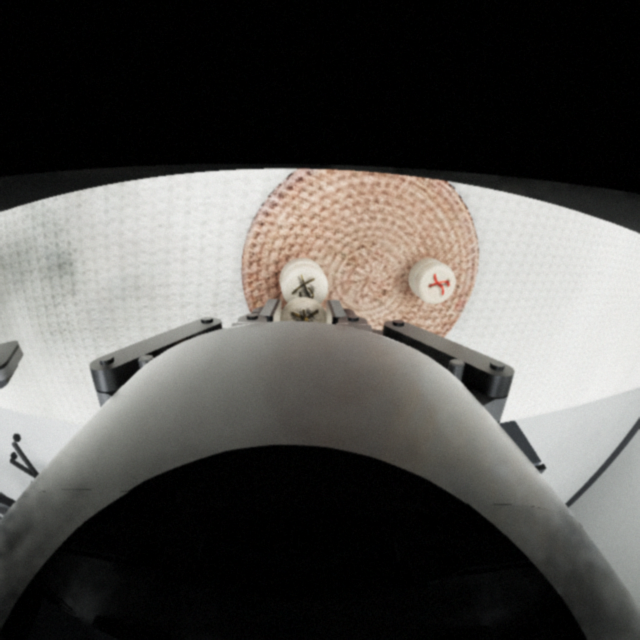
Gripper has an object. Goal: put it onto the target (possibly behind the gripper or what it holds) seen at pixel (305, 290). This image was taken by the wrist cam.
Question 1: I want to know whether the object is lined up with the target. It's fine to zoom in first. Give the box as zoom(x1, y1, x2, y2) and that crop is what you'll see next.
zoom(230, 240, 360, 370)
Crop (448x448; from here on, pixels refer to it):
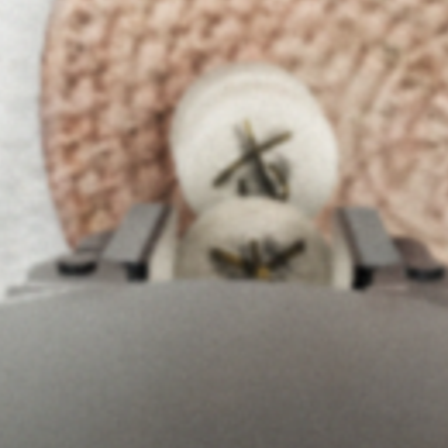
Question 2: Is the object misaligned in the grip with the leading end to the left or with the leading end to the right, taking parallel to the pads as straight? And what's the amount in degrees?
Hard to tell from this view: somewhere between 14° left and 19° right. A closer look or another angle would help.
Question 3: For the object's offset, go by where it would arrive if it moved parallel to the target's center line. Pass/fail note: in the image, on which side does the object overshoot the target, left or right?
Left
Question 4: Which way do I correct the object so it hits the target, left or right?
right
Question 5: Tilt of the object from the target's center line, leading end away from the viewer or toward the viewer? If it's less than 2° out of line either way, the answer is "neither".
Away
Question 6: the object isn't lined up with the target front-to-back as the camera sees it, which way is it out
back, away from the camera
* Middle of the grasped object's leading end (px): [253, 272]
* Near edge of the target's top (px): [250, 98]
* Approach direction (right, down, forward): [-0.10, -0.50, 0.86]
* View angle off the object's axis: 16°
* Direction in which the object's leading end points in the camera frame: [-0.04, -0.29, 0.96]
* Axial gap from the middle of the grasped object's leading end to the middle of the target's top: 4.4 mm
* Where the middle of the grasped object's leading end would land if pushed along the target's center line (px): [252, 259]
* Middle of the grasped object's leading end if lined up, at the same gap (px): [260, 184]
